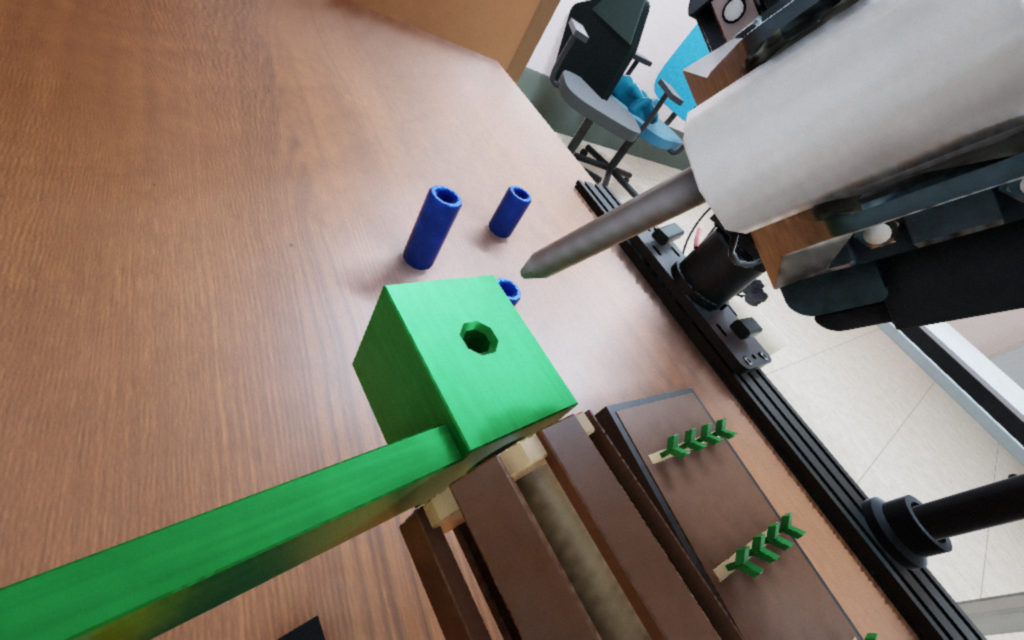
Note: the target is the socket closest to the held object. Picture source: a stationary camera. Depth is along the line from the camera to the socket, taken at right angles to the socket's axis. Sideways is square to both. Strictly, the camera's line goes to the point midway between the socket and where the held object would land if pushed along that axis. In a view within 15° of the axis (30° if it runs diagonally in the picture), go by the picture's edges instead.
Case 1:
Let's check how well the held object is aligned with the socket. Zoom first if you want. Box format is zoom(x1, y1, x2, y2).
zoom(300, 70, 680, 450)
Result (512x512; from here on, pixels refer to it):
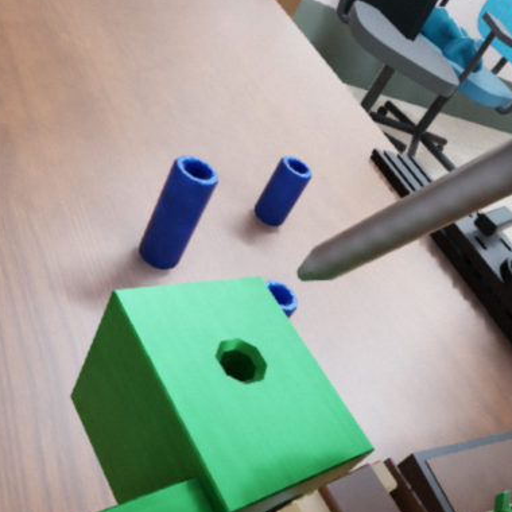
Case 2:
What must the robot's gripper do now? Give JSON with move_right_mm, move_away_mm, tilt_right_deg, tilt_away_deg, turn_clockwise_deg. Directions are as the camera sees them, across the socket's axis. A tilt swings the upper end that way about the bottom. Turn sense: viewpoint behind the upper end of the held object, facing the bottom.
{"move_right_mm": 0.2, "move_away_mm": 1.6, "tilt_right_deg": -21, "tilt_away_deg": 10, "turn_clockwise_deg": 0}
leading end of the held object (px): [300, 275]
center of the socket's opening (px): [241, 360]
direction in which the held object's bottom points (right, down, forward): [-0.66, 0.27, 0.70]
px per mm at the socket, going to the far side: 4.7
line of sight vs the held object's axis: 49°
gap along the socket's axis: 19.5 mm
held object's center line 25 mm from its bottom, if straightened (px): [426, 96]
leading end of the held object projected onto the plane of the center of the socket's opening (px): [236, 366]
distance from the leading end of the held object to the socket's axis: 1.6 mm
